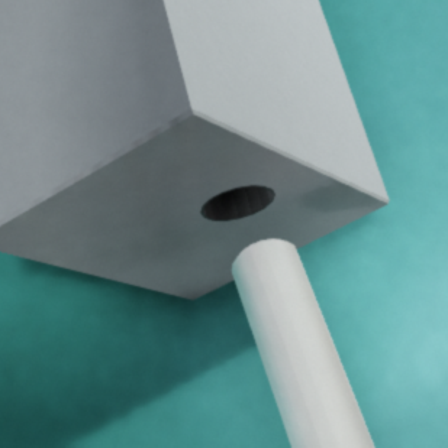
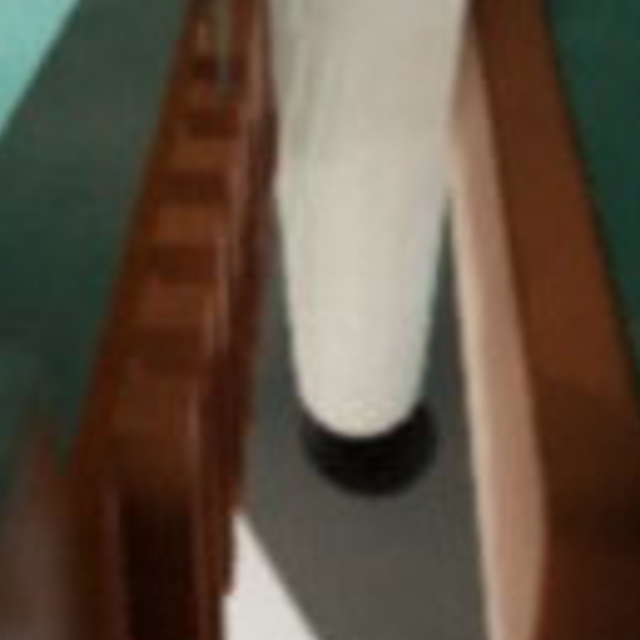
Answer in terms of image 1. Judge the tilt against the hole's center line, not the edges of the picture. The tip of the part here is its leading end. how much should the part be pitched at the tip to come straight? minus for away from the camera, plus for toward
+11°
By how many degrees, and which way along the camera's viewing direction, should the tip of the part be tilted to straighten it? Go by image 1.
11° toward the camera
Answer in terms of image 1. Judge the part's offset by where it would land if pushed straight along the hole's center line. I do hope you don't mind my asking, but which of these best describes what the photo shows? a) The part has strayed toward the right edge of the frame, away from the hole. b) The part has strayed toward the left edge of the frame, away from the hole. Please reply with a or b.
a
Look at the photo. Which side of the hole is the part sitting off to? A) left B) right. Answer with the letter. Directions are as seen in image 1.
B
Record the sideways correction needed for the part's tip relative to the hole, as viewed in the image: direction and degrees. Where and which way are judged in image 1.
Right, 4°
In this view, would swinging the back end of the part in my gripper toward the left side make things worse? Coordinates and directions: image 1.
No
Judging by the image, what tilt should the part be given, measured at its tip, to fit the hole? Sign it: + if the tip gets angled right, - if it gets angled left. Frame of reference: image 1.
4°
